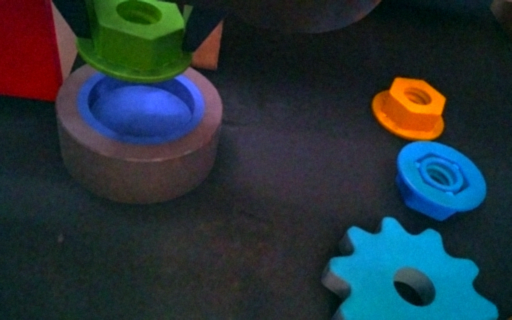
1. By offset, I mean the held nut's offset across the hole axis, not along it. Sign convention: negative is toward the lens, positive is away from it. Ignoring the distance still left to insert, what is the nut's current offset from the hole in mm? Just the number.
-3.9
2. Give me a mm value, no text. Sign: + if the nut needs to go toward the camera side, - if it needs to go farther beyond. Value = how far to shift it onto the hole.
-3.9
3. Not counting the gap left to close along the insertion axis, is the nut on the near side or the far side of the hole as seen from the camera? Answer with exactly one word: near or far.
near
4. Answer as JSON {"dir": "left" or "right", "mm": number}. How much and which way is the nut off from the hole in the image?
{"dir": "left", "mm": 2.5}
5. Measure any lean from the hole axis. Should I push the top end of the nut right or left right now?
Left
